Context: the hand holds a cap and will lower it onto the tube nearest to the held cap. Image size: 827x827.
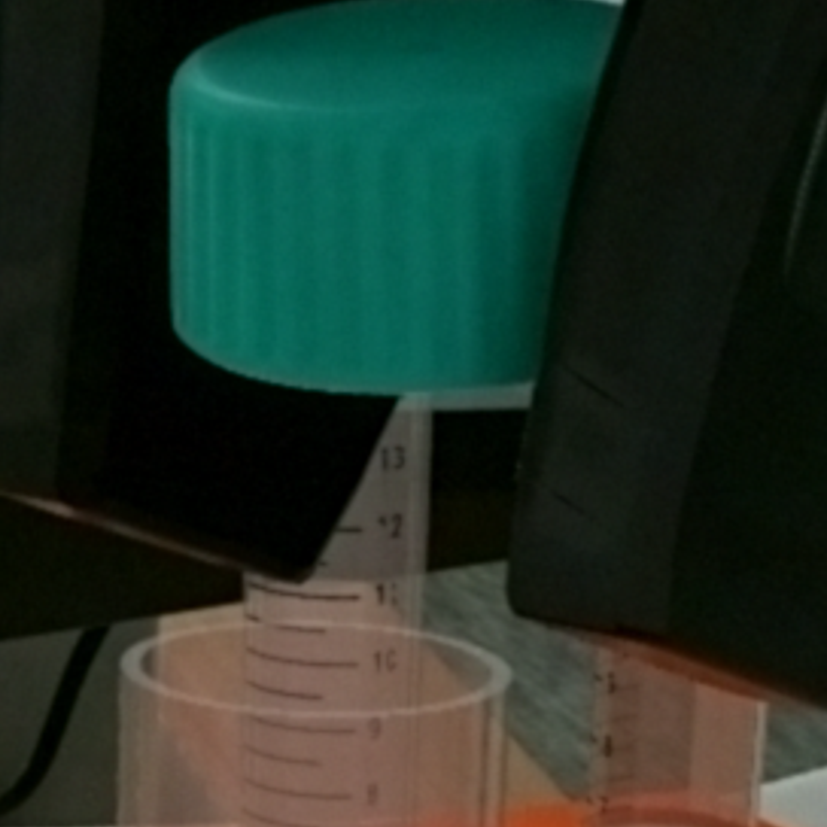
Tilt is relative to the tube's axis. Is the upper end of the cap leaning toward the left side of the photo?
Yes
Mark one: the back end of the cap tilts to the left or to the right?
left
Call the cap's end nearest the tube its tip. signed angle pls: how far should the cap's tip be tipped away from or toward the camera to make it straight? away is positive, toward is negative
-10.5°
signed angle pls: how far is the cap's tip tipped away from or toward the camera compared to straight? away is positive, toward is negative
+10.5°
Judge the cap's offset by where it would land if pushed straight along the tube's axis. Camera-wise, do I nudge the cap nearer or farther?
farther
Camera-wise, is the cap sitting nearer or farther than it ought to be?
nearer
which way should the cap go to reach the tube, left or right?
left
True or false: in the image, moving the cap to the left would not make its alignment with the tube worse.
True
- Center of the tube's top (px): (314, 666)
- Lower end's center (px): (433, 305)
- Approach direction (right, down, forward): [0.00, 0.96, 0.26]
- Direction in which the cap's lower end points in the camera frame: [0.10, 0.90, 0.42]
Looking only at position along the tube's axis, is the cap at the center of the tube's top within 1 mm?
No
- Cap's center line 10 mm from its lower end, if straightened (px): (444, 55)
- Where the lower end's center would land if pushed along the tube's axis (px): (417, 692)
